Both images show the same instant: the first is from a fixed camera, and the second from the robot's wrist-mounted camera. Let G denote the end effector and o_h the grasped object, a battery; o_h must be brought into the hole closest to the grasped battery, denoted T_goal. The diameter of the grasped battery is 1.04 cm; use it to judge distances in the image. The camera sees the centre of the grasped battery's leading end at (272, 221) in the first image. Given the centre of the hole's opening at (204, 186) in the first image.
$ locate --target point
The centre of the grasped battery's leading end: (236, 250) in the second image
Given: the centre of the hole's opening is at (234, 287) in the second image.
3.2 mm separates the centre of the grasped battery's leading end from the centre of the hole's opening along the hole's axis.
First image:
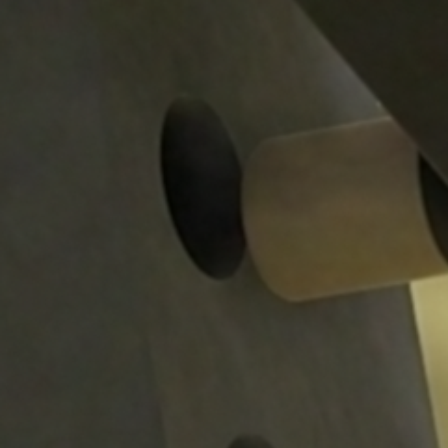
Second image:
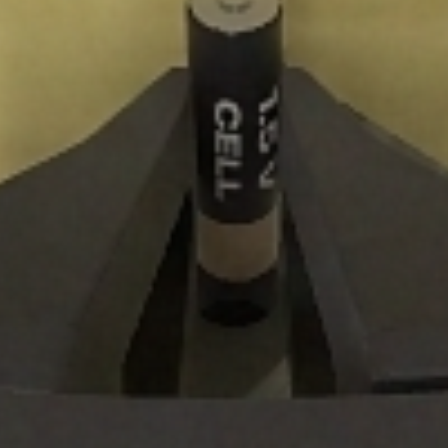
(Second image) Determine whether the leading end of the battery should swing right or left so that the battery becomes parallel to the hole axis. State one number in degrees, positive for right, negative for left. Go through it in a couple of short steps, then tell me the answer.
Leading end at (236, 250)
30 mm back along its center line: (235, 90)
If it were straight, that would be at (236, 100)
The difference has a component of 1.4 px left
At about 9.2 px/mm, that's 1.4 / 9.2 = 0.2 mm
Its tail end leans asin(0.2 / 30) = 0° that way
So: 0

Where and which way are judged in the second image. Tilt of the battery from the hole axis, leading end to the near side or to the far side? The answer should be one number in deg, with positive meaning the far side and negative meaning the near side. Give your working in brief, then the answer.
Leading end at (236, 250)
30 mm back along its center line: (235, 90)
If it were straight, that would be at (236, 100)
The difference has a component of 10.9 px to the far side
At about 6.9 px/mm, that's 10.9 / 6.9 = 1.6 mm
Its tail end leans asin(1.6 / 30) = 3° that way, so its leading end points to the near side
So: -3

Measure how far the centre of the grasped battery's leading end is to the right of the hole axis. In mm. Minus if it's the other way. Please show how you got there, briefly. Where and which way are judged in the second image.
Leading end at (236, 250), hole at (234, 287)
Gap along the axis ≈ 3.2 mm
Pushed straight in, it lands at (236, 264)
Its miss has a component of 2.2 px right
Scale that way ≈ 7.94 px/mm
Offset = 2.2 / 7.94 = 0.3 mm
So: 0.3
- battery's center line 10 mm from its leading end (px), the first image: (418, 196)
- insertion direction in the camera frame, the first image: [-0.91, 0.23, 0.36]
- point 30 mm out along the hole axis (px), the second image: (233, 144)
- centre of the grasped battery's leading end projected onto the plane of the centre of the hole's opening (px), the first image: (227, 231)
